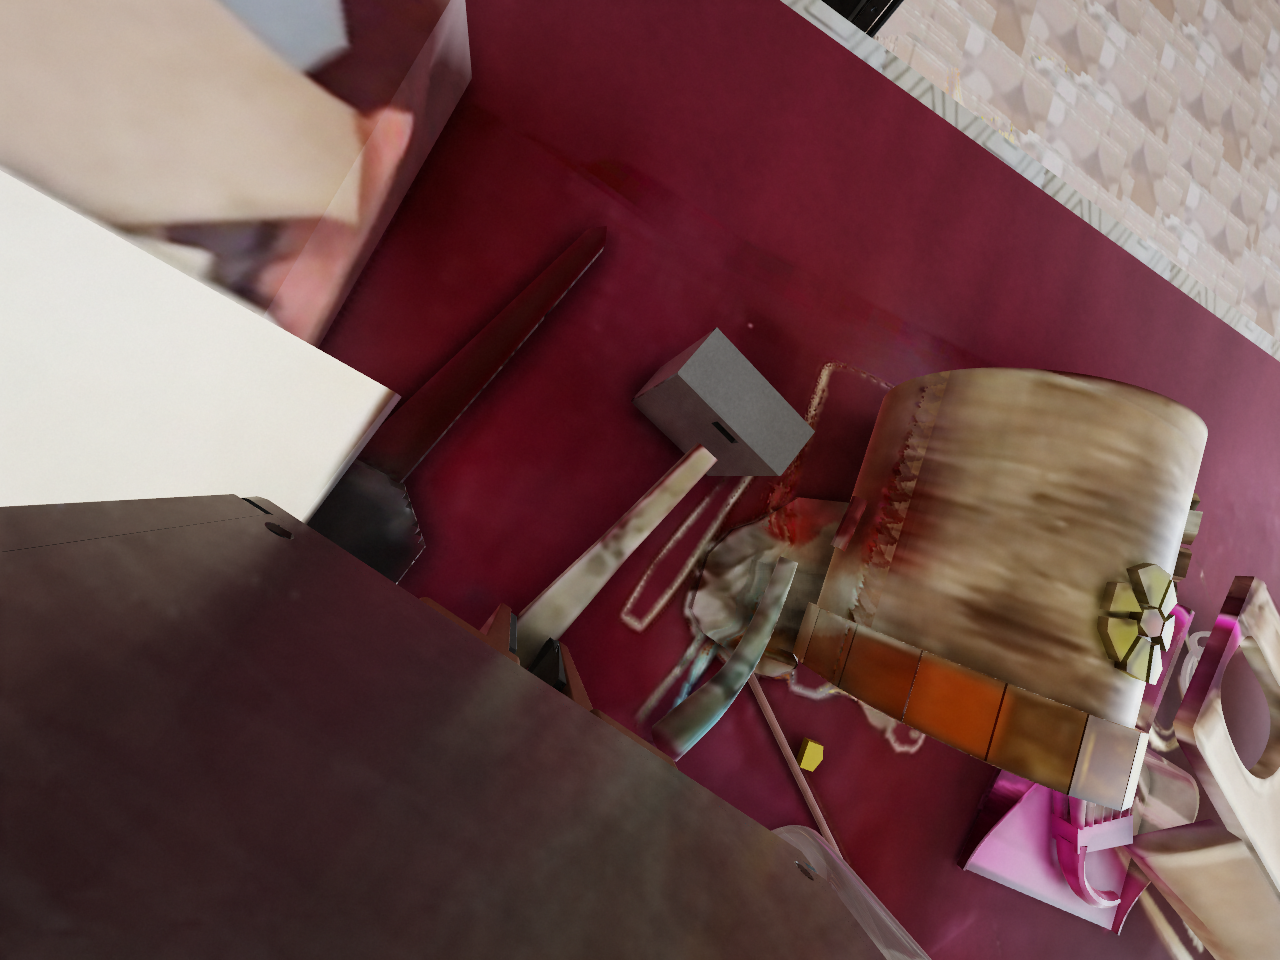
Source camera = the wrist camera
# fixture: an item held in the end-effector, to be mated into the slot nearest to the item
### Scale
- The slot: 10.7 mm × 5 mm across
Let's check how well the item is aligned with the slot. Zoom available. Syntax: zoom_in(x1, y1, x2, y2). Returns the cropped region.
zoom_in(640, 410, 760, 530)
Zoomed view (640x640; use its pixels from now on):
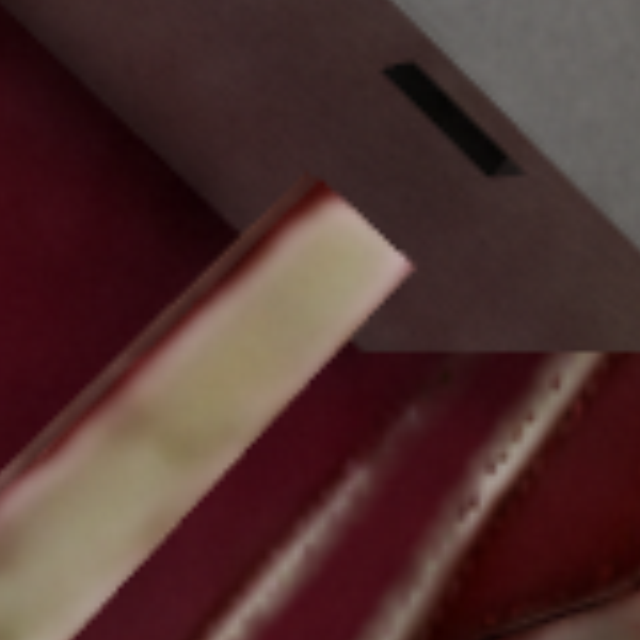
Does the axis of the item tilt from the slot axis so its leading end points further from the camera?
no
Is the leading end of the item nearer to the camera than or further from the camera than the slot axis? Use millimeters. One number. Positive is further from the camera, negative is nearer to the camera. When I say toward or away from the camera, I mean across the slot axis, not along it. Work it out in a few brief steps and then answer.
Leading end at x=361, y=217, slot at x=452, y=121
Gap along the axis ≈ 8.5 mm
Pushed straight in, it lands at x=439, y=122
Its miss has a component of 9.4 px further from the camera
Scale that way ≈ 5.59 px/mm
Offset = 9.4 / 5.59 = 1.7 mm
=> 1.7
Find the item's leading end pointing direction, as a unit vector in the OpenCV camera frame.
[0.68, -0.73, -0.08]
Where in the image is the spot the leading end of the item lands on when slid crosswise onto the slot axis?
x=373, y=217
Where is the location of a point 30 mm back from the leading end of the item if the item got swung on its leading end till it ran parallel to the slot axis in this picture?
x=72, y=568
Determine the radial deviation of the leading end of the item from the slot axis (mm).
1.8 mm
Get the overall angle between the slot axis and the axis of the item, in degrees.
15 degrees
